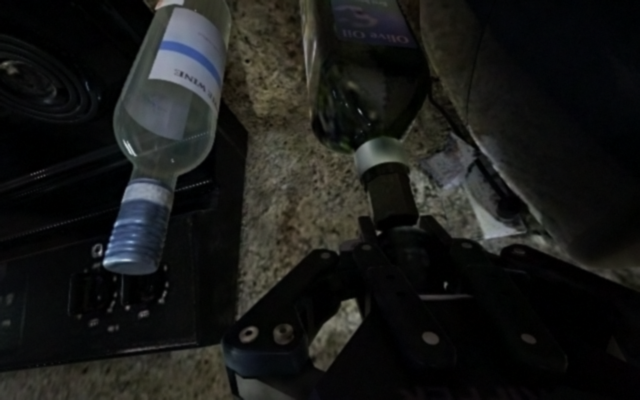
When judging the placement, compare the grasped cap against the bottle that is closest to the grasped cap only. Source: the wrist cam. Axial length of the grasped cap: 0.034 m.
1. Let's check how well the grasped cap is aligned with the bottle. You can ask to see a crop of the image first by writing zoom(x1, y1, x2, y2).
zoom(320, 190, 450, 320)
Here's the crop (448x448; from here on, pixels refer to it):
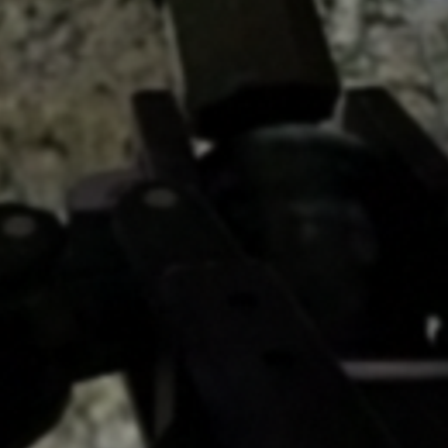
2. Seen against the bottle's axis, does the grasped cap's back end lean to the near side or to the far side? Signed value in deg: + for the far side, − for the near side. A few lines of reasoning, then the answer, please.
If it were straight, the grasped cap would be seen about 70° from end-on
It's seen about 57° from end-on
Its back end leans 70 - 57 = 13° to the near side, so its leading end points to the far side
Answer: -13
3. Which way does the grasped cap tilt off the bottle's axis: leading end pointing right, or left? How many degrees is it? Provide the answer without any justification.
Right, 1 degree
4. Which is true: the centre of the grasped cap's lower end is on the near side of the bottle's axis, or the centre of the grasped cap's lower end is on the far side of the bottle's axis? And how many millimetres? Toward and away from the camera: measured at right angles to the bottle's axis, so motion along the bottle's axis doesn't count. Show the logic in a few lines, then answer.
Leading end at (278, 184), bottle at (262, 115)
Gap along the axis ≈ 11.0 mm
Pushed straight on, it lands at (263, 121)
Its miss has a component of 6.4 px to the far side
Scale that way ≈ 2.48 px/mm
Offset = 6.4 / 2.48 = 2.6 mm
Answer: Far side, 2.6 mm
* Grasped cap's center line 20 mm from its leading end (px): (304, 300)
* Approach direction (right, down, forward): [-0.08, -0.85, 0.51]
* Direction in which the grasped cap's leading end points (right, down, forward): [0.01, -0.74, 0.68]
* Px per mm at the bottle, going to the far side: 2.5
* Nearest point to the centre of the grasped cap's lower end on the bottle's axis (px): (278, 178)
